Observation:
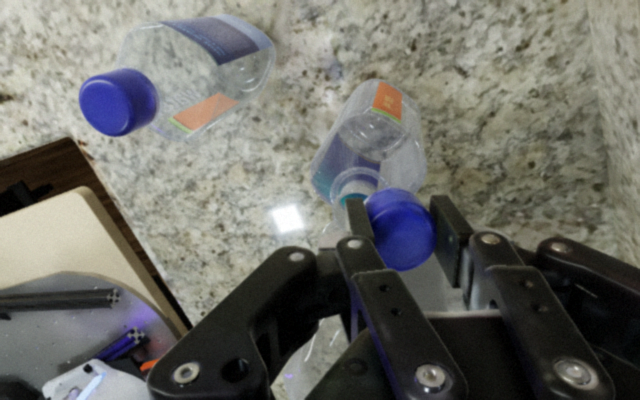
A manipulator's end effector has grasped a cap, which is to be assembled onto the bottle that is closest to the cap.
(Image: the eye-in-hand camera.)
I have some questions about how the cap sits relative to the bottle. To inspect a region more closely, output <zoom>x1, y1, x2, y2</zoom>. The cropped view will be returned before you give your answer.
<zoom>260, 110, 480, 330</zoom>
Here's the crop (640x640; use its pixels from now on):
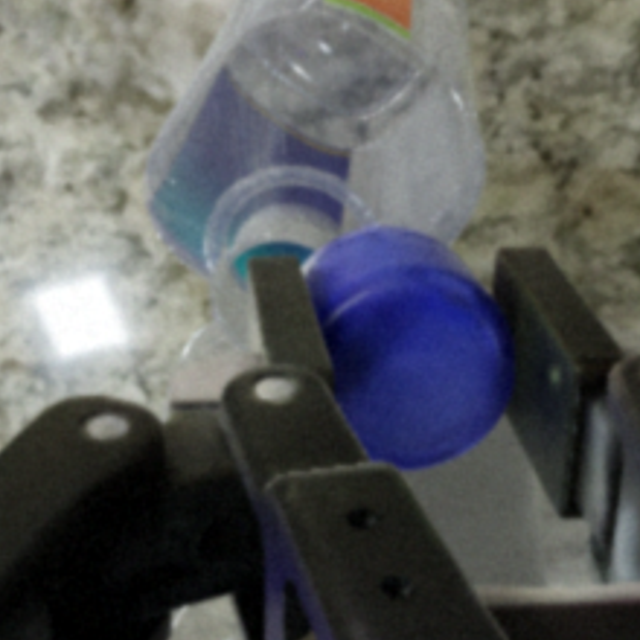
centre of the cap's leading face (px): [380, 321]
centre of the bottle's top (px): [282, 299]
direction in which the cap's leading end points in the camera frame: [-0.01, -0.27, 0.96]
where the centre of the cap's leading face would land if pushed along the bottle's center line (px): [383, 278]
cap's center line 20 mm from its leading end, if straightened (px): [376, 392]
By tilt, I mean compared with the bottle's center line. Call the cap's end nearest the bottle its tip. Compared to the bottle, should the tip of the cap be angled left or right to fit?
Right.
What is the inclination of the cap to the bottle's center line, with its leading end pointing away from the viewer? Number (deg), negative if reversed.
12
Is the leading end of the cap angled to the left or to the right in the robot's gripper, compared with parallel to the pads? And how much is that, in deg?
0 degrees
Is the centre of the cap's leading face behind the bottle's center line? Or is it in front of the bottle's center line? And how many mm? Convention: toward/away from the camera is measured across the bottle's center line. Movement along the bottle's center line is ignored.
in front, 6.8 mm
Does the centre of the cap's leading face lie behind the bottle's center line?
no
